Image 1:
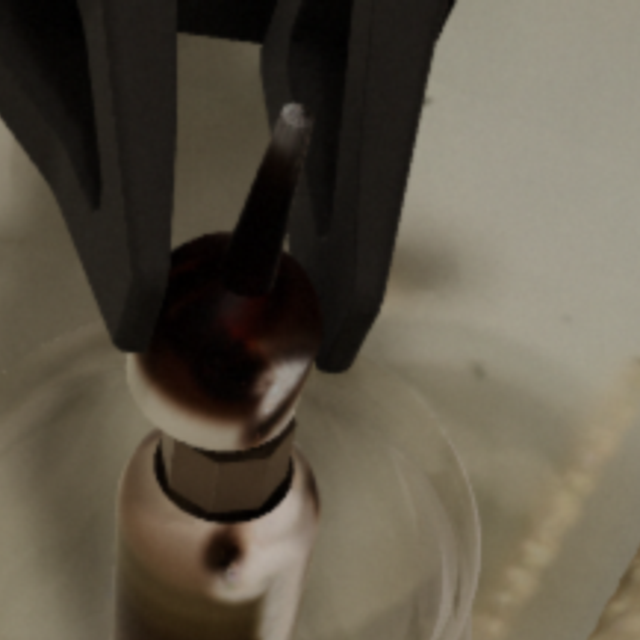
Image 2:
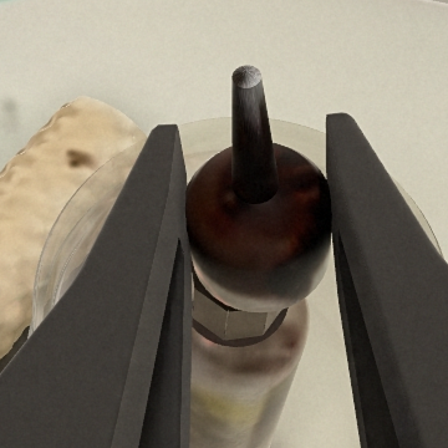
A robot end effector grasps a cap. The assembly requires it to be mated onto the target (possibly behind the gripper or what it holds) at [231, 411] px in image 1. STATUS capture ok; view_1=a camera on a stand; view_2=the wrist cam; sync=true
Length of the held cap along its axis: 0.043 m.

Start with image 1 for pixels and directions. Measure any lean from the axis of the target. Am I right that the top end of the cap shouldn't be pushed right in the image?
Yes

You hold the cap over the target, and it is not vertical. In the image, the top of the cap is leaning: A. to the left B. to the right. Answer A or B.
B

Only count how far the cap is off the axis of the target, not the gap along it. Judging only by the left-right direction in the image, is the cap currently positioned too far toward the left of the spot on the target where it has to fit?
Yes

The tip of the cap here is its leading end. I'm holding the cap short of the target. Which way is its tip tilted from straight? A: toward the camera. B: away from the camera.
A

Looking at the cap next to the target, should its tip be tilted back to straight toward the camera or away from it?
Its tip should be tilted back away from the camera.

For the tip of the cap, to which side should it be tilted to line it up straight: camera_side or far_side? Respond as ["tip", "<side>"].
["tip", "far_side"]
